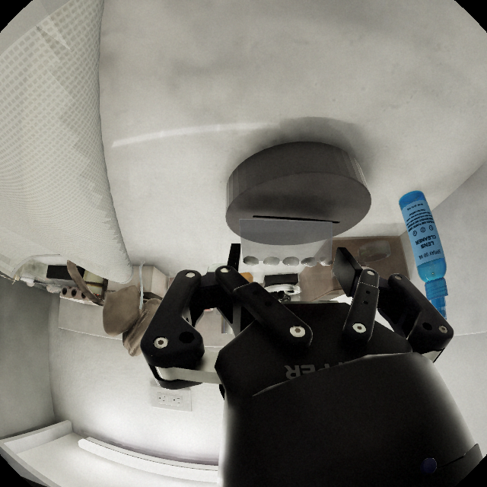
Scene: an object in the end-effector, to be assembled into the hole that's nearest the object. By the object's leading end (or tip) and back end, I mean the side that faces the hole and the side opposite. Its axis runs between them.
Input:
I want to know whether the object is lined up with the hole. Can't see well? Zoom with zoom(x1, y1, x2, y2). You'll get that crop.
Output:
zoom(160, 140, 390, 370)
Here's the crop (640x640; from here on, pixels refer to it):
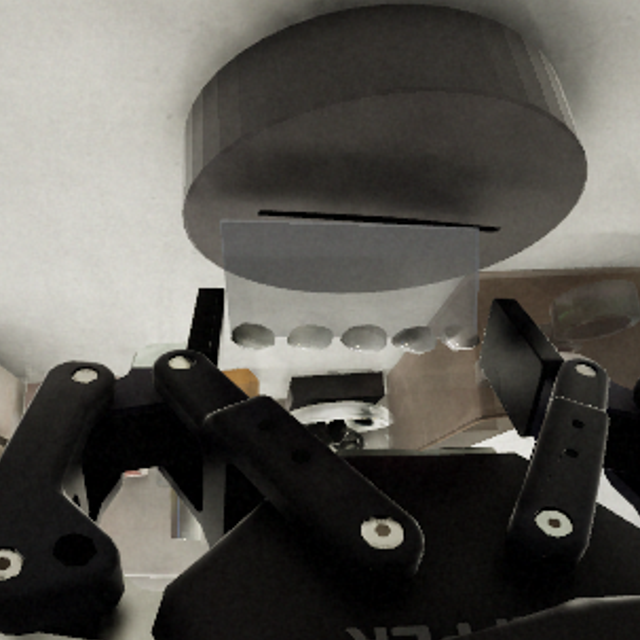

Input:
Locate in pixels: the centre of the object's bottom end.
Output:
[358, 223]

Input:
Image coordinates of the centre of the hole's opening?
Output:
[389, 220]

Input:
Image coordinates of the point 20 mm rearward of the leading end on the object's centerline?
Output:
[364, 295]

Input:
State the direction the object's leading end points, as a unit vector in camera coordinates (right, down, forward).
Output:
[-0.02, -0.97, 0.23]

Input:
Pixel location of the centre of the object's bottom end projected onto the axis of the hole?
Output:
[391, 232]

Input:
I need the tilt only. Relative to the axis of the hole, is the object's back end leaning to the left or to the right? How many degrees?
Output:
2° left

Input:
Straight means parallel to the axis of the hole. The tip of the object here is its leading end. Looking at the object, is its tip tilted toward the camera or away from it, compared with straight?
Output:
toward

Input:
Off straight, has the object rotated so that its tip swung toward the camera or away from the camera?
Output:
Toward the camera

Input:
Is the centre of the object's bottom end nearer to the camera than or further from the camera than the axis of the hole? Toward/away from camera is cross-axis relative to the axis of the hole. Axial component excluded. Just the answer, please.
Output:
Nearer

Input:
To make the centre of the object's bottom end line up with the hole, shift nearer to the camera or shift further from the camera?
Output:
Further
